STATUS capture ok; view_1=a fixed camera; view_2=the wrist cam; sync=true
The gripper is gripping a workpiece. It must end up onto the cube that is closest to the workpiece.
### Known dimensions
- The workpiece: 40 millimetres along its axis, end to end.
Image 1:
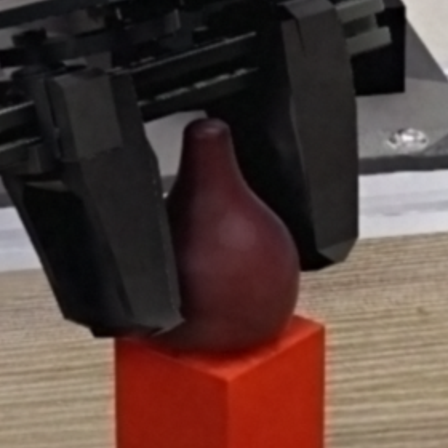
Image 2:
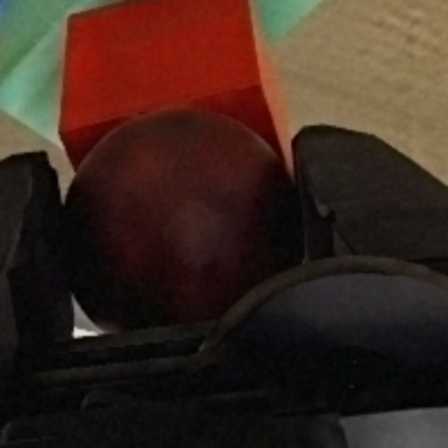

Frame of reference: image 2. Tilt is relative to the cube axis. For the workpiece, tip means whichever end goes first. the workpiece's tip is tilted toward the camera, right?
no
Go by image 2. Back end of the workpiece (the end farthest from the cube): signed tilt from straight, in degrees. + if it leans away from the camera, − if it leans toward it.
-4°
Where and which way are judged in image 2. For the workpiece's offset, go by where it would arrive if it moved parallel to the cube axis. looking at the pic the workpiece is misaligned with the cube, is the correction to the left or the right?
to the right
